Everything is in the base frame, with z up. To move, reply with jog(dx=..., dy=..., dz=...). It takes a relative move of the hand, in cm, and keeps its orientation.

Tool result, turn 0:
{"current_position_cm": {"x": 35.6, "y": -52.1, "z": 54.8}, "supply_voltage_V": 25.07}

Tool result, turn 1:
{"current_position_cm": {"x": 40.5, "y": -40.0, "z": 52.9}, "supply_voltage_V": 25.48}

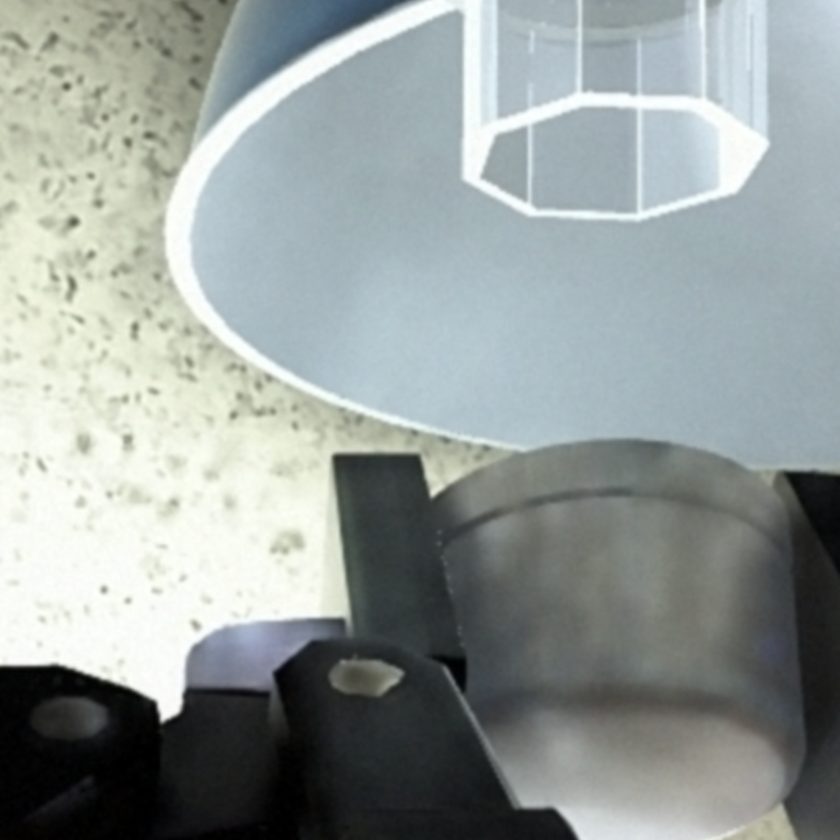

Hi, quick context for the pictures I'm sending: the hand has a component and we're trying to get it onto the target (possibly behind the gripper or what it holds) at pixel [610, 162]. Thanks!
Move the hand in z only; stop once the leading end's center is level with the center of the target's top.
jog(dx=0.0, dy=0.0, dz=-3.6)
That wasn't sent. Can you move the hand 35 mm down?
jog(dx=0.0, dy=0.0, dz=-3.5)
